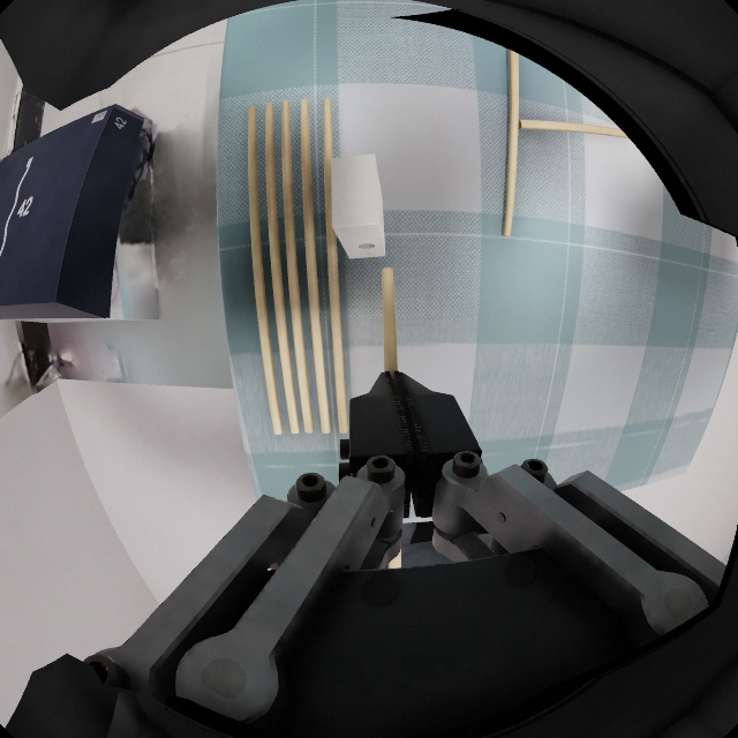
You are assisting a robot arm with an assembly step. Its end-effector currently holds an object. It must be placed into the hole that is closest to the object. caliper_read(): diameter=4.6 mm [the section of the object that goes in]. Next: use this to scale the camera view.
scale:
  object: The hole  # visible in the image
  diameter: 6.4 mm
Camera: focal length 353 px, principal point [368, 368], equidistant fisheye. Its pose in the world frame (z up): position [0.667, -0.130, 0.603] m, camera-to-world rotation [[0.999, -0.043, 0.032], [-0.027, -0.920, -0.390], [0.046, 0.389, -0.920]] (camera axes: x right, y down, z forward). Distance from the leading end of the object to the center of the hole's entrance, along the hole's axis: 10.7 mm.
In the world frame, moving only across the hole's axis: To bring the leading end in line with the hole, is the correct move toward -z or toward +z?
-z
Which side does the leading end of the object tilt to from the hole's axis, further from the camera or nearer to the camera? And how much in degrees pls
Nearer, 1°
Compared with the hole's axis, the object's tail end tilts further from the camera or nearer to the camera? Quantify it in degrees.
Further, 1°
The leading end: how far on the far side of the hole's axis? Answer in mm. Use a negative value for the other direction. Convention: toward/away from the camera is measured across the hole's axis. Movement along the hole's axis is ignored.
-4.4
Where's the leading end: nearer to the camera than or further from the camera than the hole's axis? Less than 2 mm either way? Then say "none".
Nearer
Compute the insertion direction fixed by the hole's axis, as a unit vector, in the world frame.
[0.00, 0.92, -0.38]
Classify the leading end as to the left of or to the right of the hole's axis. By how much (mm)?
Right, 7.4 mm
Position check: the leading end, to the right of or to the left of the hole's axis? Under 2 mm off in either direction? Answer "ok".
Right
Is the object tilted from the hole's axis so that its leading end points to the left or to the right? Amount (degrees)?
Right, 1°
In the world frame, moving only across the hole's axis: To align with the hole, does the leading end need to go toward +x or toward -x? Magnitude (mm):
-x, 7.1 mm
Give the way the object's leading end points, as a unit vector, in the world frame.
[0.01, 0.93, -0.36]
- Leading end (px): [387, 268]
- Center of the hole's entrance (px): [366, 246]
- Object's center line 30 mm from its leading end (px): [390, 347]
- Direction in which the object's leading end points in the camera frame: [-0.03, -1.00, -0.04]
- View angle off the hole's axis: 71°
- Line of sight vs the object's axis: 76°
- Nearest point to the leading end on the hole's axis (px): [367, 271]
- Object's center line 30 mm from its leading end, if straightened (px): [391, 347]
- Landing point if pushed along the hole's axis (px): [385, 241]
